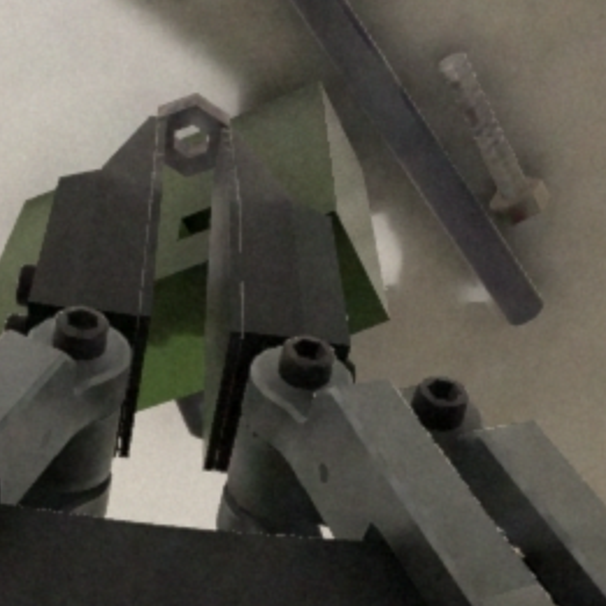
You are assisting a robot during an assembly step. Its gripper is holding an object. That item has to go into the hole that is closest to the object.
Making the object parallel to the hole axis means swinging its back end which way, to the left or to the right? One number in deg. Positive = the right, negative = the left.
-1
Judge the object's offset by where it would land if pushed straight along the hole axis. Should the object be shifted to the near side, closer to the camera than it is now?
No
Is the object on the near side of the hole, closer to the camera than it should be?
Yes
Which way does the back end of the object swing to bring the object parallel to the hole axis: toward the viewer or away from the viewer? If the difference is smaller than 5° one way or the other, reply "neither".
Away
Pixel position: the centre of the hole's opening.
[227, 210]
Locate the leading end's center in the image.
[205, 164]
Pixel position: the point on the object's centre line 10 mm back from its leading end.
[178, 109]
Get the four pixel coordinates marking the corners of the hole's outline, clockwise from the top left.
[180, 218], [276, 180], [276, 202], [177, 241]
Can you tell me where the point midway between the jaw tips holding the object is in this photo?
[190, 135]
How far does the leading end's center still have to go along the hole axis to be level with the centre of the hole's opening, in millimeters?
9.4 mm
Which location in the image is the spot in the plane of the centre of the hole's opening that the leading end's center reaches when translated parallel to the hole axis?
[231, 215]
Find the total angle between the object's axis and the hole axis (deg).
7°
